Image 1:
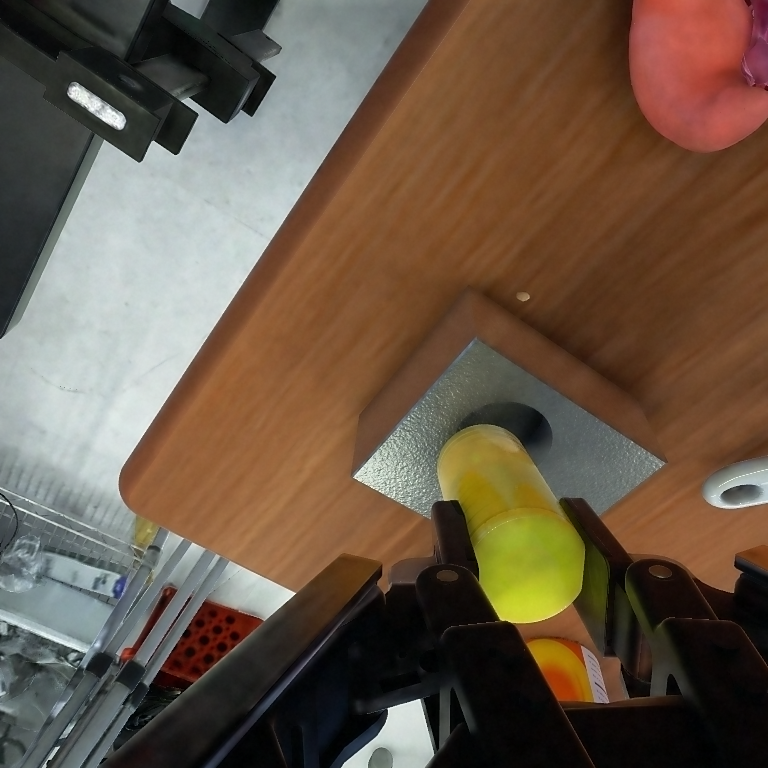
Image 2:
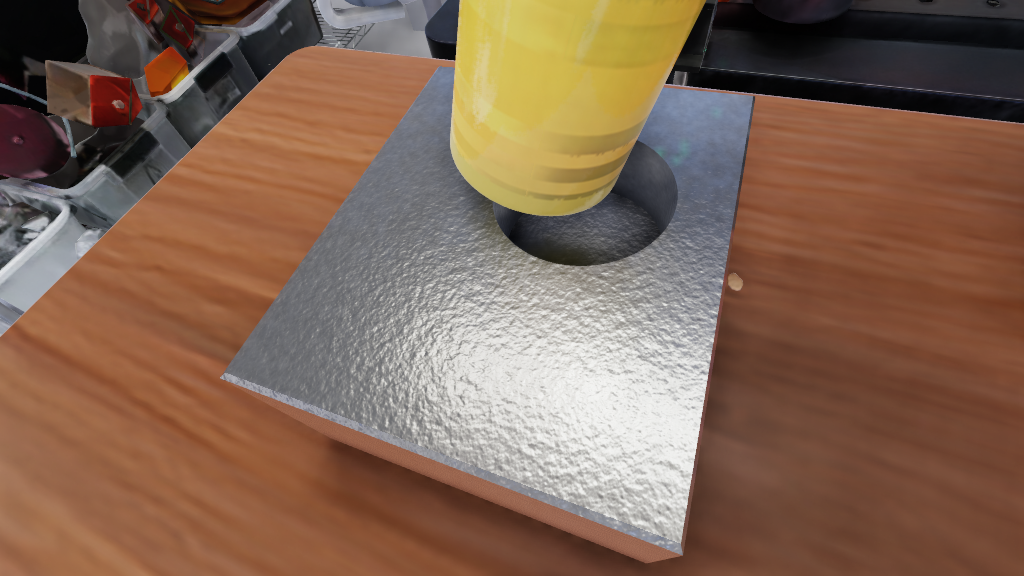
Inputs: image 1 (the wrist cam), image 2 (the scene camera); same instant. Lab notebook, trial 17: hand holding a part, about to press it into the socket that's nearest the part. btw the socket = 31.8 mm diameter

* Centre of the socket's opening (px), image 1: [502, 441]
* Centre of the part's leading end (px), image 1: [481, 466]
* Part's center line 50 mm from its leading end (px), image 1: [517, 548]
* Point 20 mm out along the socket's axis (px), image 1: [509, 483]
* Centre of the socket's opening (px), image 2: [582, 191]
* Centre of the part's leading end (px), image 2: [535, 153]
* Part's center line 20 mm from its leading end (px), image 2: [565, 40]
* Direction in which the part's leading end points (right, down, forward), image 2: [-0.17, 0.52, 0.83]
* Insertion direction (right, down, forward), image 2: [0.14, 0.53, 0.84]
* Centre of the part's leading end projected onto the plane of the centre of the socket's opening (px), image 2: [537, 175]
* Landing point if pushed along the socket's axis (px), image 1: [480, 455]
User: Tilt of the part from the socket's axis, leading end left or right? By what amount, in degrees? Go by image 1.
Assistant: Left, 8°
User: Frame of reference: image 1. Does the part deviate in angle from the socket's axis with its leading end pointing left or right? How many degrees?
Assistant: Left, 8°
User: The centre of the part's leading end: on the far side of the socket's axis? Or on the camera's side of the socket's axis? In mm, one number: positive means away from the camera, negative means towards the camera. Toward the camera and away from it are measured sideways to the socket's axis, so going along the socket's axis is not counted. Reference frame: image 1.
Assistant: +4.7
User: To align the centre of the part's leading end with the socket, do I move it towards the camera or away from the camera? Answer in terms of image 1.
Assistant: Towards
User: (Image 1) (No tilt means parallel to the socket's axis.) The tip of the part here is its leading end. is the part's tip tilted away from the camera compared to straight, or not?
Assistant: yes
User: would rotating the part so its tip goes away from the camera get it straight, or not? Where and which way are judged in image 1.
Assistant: no
